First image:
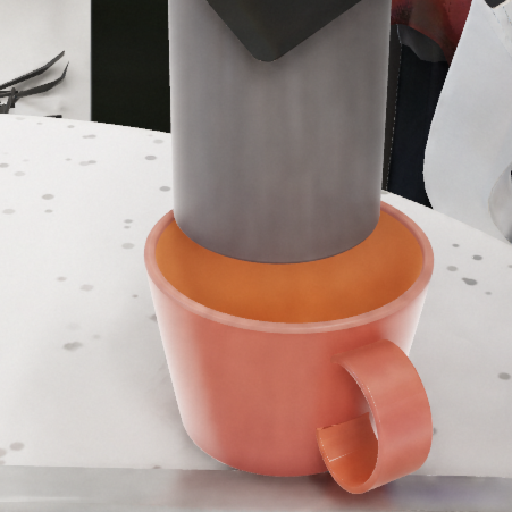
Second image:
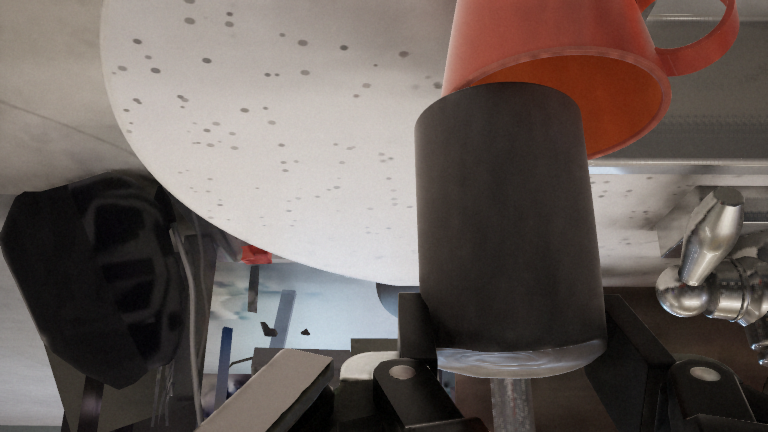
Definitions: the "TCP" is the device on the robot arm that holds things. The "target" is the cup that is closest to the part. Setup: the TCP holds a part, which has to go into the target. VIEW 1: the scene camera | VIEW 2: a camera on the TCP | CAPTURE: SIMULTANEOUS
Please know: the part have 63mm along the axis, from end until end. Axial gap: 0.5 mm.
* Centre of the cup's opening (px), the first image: [290, 247]
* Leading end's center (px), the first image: [277, 211]
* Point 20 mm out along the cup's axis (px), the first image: [293, 159]
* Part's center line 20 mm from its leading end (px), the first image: [278, 126]
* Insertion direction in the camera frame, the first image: [-0.06, 0.86, 0.51]
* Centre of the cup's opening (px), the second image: [551, 118]
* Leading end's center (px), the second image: [496, 125]
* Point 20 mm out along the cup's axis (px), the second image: [558, 188]
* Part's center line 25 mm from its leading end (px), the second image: [503, 214]
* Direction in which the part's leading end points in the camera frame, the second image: [-0.01, -0.93, 0.38]
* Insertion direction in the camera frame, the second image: [0.00, -0.92, 0.38]
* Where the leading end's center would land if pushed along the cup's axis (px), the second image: [496, 124]
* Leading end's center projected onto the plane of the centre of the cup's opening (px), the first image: [277, 213]

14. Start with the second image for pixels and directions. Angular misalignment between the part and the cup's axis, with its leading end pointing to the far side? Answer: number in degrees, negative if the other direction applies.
-0.6

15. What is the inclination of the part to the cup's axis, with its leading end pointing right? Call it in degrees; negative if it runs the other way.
-0.5
